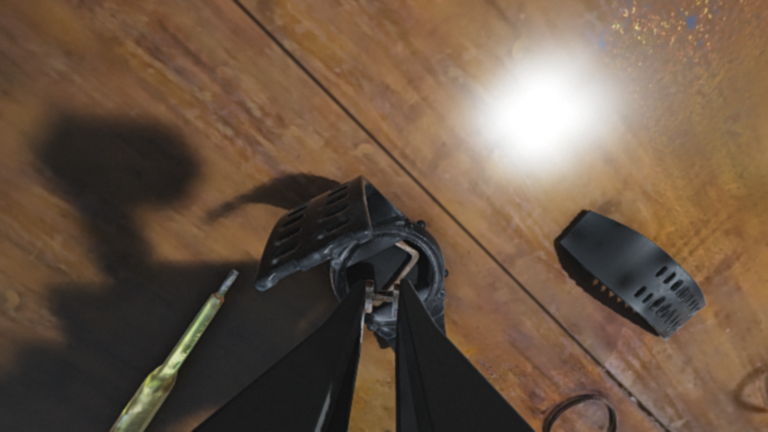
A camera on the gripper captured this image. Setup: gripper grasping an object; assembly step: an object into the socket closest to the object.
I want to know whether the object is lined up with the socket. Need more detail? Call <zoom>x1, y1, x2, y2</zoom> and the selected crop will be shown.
<zoom>300, 180, 490, 370</zoom>
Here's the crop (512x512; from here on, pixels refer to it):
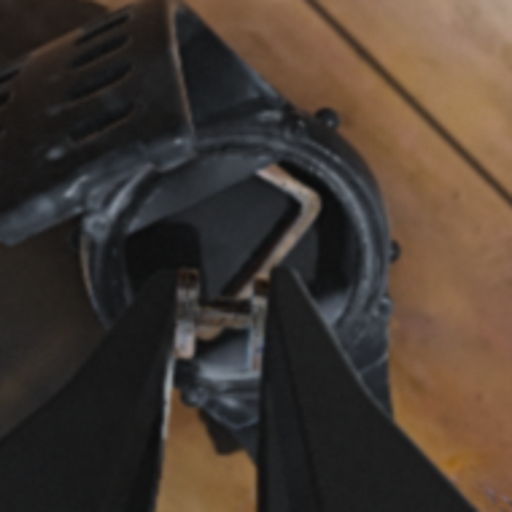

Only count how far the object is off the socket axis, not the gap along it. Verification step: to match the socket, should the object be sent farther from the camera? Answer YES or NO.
NO

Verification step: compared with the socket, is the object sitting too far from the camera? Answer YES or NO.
YES
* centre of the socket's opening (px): (241, 269)
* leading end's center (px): (223, 312)
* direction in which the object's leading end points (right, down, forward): [0.05, -0.32, 0.95]
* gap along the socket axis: 7 mm
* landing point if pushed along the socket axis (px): (221, 287)
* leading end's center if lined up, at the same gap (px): (245, 293)
